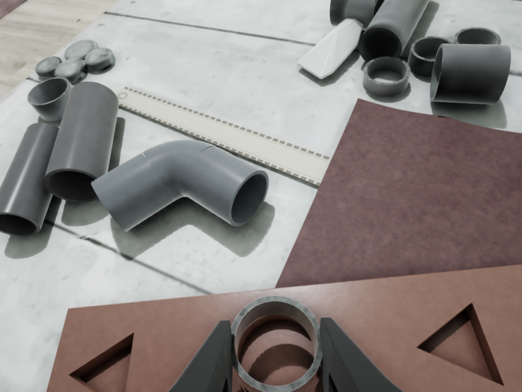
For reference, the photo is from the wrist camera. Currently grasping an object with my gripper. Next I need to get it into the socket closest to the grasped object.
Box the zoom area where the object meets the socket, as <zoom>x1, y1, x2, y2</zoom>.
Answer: <zoom>190, 202, 380, 392</zoom>
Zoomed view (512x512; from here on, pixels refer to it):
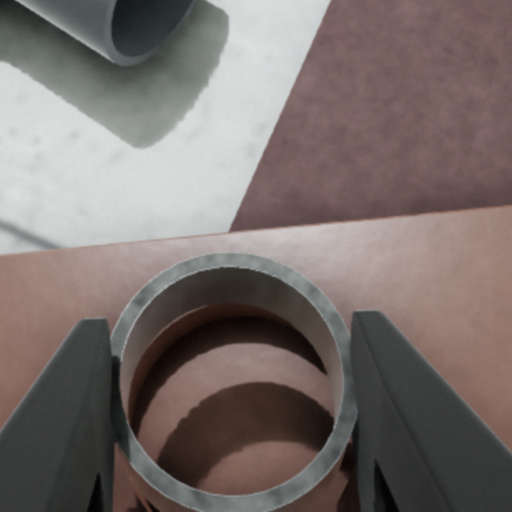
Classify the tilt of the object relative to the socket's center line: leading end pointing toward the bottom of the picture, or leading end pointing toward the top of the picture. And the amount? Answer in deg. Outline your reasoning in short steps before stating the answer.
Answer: Leading end at (230, 403)
10 mm back along its center line: (230, 375)
If it were straight, that would be at (220, 383)
The difference has a component of 7.1 px toward the top of the picture
At about 9.78 px/mm, that's 7.1 / 9.78 = 0.7 mm
Its top leans asin(0.7 / 10) = 4° that way, so its leading end points toward the bottom of the picture
Answer: 4° down
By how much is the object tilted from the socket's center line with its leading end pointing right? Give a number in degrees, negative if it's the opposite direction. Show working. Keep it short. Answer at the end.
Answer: Leading end at (230, 403)
10 mm back along its center line: (230, 375)
If it were straight, that would be at (220, 383)
The difference has a component of 10.1 px right
At about 9.26 px/mm, that's 10.1 / 9.26 = 1.1 mm
Its top leans asin(1.1 / 10) = 6° that way, so its leading end points left
Answer: -6
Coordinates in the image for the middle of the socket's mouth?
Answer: (237, 420)
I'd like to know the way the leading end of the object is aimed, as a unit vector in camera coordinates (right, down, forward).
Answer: [0.03, 0.63, 0.77]
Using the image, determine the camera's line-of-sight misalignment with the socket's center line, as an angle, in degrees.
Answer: 12
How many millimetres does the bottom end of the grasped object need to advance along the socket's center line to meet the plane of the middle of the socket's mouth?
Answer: Can't tell exactly when looking along the axis: about 0 to 11 mm. A look from the side would settle it.
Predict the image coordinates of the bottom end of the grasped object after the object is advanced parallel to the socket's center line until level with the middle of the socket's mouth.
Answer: (238, 419)
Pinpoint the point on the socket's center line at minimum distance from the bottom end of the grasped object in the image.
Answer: (229, 405)
